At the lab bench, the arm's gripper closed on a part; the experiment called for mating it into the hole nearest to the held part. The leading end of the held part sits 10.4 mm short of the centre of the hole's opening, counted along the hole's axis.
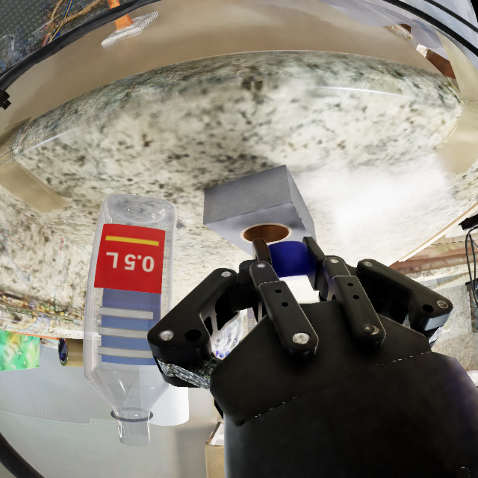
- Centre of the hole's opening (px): (266,234)
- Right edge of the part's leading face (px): (305,244)
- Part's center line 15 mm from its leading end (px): (286,267)
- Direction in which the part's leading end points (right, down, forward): [-0.06, -0.96, 0.29]
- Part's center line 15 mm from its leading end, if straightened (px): (286,267)
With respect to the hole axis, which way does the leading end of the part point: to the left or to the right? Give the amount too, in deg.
1° left
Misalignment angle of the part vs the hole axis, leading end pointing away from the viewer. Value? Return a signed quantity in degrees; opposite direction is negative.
-6
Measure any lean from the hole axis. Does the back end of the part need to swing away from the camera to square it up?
No
